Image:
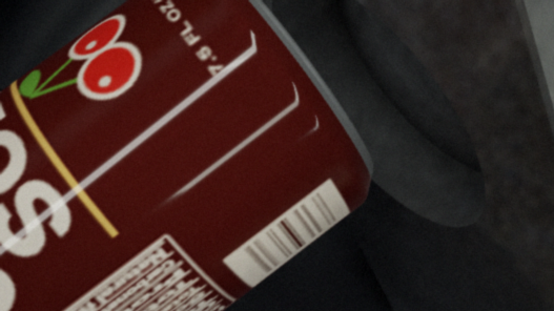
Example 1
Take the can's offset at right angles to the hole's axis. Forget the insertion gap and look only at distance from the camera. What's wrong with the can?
Too far from the camera.
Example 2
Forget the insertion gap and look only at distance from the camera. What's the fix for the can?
Move it toward the camera.
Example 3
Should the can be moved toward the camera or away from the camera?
toward the camera
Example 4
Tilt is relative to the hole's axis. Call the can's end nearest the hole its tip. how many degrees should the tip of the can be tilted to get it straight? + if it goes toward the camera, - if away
-13.5°
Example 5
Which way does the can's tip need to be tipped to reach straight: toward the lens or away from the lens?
Away from the lens, by 13.5°.
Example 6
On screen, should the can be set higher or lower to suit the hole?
lower
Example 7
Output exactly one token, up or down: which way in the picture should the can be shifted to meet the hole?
down
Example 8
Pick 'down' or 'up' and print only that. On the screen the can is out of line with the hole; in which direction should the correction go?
down
